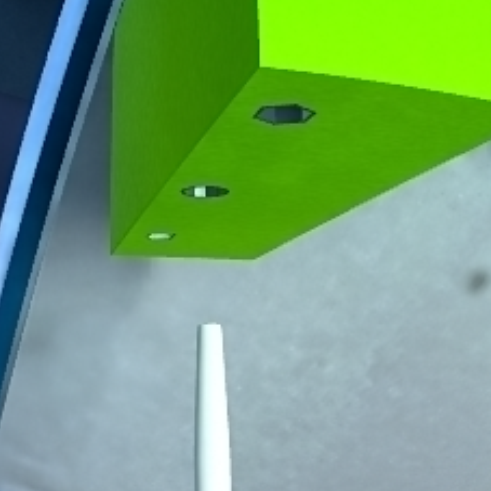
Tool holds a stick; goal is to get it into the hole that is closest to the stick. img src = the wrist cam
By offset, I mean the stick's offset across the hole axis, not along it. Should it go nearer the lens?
Yes
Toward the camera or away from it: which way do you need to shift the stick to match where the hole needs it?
Toward
